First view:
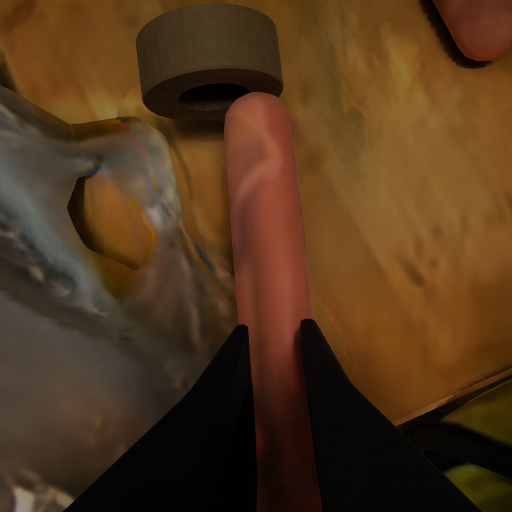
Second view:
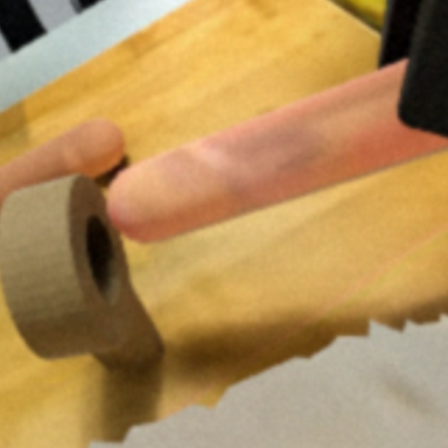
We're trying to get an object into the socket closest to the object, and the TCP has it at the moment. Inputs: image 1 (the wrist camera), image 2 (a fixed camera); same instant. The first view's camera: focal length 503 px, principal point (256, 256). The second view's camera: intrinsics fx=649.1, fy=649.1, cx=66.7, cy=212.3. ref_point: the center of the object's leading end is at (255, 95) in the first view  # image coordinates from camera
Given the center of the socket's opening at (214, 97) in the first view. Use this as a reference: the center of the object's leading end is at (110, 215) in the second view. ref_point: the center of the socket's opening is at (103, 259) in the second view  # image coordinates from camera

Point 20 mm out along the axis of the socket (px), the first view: (222, 168)
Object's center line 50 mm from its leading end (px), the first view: (271, 276)
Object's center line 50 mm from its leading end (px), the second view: (332, 137)
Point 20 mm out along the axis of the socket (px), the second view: (192, 239)
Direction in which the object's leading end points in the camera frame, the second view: [-0.85, 0.31, 0.42]
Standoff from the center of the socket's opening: 1.8 mm
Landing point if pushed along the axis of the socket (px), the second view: (103, 217)
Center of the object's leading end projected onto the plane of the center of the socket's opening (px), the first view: (254, 88)

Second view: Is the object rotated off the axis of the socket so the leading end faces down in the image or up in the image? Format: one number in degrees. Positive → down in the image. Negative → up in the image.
5

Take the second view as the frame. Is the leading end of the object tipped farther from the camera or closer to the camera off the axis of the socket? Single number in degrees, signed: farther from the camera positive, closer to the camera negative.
6

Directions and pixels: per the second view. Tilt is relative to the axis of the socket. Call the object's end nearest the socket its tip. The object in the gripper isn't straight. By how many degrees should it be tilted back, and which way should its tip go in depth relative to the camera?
6°, tip toward the camera

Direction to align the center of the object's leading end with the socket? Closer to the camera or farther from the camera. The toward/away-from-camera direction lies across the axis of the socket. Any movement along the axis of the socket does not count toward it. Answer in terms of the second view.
Closer

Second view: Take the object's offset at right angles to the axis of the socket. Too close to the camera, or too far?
Too far.

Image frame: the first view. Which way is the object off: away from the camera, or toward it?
toward
